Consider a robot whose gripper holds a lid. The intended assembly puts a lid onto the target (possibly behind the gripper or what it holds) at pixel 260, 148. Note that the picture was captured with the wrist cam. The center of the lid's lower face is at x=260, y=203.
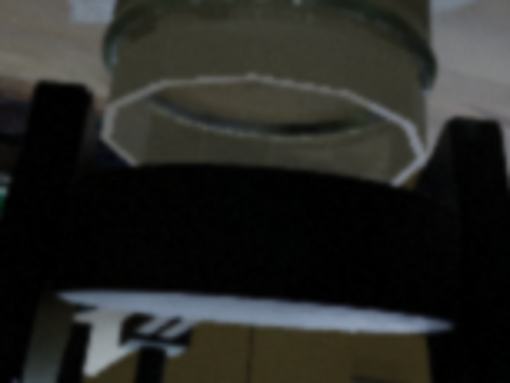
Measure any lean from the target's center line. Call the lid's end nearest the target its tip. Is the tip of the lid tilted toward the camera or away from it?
toward

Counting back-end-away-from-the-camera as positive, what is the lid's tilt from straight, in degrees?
8 degrees

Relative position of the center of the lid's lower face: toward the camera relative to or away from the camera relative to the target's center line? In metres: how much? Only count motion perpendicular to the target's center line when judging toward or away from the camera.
Away, 0.0002 m

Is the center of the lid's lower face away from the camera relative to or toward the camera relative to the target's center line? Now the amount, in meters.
Away, 0.0002 m

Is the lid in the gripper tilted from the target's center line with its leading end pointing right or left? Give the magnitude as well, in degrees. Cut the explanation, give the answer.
0°

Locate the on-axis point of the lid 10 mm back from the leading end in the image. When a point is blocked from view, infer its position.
x=254, y=286

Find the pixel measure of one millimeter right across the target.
7.3

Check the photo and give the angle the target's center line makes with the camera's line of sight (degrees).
69°

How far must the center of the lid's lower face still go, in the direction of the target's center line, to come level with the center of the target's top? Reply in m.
0.0075 m

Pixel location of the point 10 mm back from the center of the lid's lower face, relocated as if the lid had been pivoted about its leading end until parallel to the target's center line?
x=254, y=284

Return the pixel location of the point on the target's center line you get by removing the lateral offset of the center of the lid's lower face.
x=256, y=202

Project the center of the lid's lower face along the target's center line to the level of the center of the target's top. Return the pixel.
x=264, y=149
